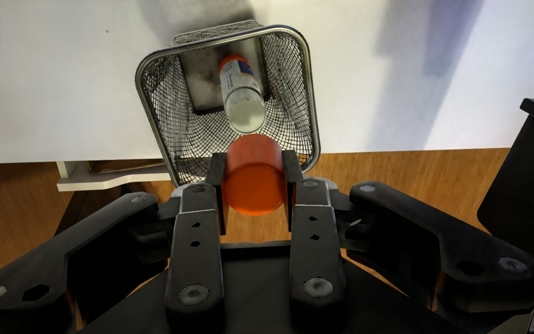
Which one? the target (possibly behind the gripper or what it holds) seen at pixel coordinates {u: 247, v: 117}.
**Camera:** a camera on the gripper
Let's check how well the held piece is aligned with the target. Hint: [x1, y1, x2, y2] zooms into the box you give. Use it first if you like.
[130, 40, 320, 230]
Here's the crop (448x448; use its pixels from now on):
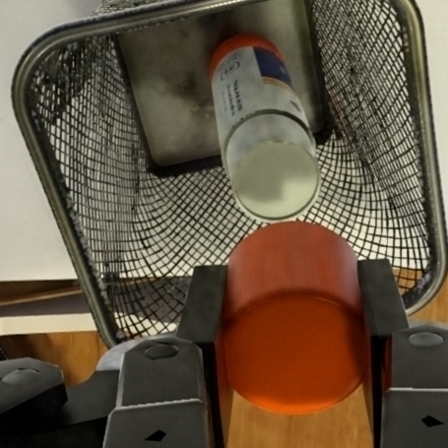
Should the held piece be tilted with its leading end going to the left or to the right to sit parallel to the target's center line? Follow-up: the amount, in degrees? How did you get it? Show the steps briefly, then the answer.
Leading end at (293, 281)
20 mm back along its center line: (295, 339)
If it were straight, that would be at (307, 338)
The difference has a component of 11.6 px to the left
At about 5.6 px/mm, that's 11.6 / 5.6 = 2.1 mm
Its tail end leans asin(2.1 / 20) = 6° that way, so its leading end points to the right
Answer: Left, 6°
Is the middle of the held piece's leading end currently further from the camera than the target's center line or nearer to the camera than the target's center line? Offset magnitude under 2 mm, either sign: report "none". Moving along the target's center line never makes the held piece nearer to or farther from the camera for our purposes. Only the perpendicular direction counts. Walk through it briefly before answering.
Leading end at (293, 281), target at (276, 182)
Gap along the axis ≈ 64.9 mm
Pushed straight on, it lands at (262, 156)
Its miss has a component of 29.1 px nearer to the camera
Scale that way ≈ 3.54 px/mm
Offset = 29.1 / 3.54 = 8.2 mm
Answer: Nearer
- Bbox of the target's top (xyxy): [231, 139, 321, 223]
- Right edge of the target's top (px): (320, 171)
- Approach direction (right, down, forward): [-0.15, -0.52, 0.84]
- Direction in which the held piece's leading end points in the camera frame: [-0.05, -0.53, 0.84]
